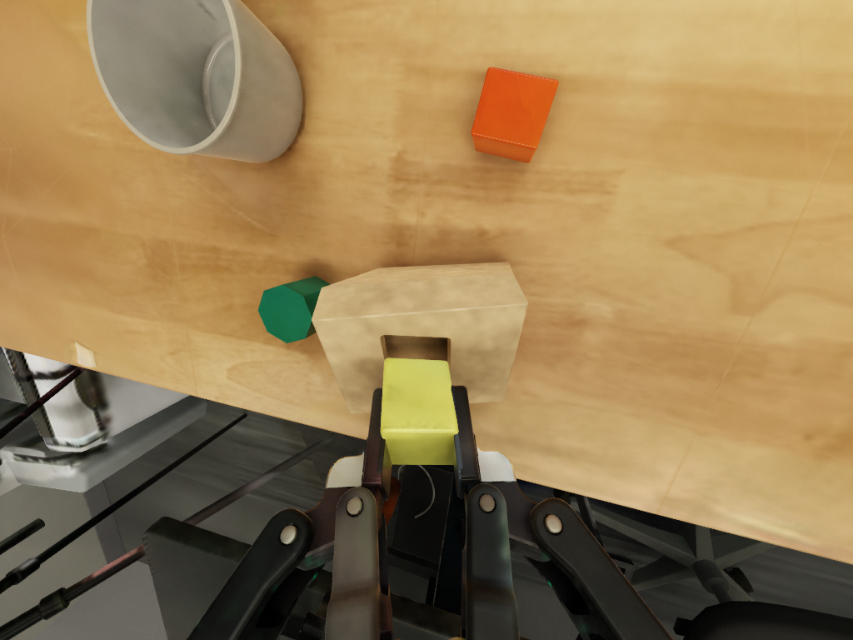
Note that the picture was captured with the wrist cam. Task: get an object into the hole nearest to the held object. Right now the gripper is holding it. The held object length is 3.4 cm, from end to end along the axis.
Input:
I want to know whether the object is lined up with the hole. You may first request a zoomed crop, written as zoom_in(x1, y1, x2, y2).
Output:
zoom_in(320, 310, 500, 490)
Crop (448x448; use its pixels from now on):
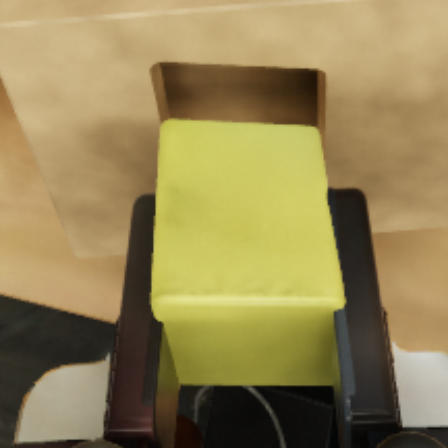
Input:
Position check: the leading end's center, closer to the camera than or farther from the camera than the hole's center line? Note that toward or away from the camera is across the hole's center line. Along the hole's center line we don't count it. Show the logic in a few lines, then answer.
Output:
Leading end at (244, 170), hole at (244, 123)
Gap along the axis ≈ 8.6 mm
Pushed straight in, it lands at (242, 134)
Its miss has a component of 11.1 px farther from the camera
Scale that way ≈ 3.27 px/mm
Offset = 11.1 / 3.27 = 3.4 mm
So: farther
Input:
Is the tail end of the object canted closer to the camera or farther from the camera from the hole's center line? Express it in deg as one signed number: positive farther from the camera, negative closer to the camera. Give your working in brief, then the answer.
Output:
If it were straight, the object would be seen about 54° from end-on
It's seen about 53° from end-on
Its tail end leans 54 - 53 = 1° closer to the camera, so its leading end points farther from the camera
So: -1
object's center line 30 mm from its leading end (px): (251, 323)
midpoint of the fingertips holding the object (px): (251, 219)
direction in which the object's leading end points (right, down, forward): [-0.06, -0.67, 0.74]
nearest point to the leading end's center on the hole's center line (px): (246, 159)
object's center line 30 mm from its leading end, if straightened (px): (254, 324)
